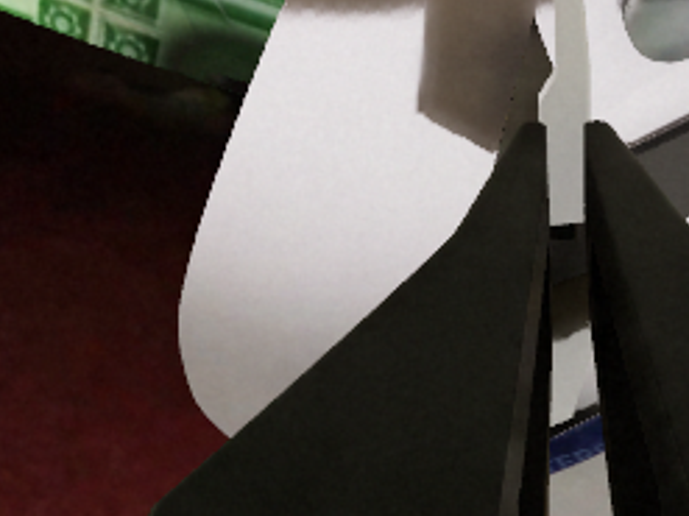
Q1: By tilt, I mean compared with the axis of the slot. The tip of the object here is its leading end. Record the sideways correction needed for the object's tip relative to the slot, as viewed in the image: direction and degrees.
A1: Left, 11°
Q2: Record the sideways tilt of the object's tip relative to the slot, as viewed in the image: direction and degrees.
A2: Right, 11°
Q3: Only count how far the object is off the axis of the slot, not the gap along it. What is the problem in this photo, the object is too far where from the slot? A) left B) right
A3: B
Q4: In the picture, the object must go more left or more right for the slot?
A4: More left
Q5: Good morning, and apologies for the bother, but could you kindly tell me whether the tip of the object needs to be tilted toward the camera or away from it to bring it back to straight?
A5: Toward
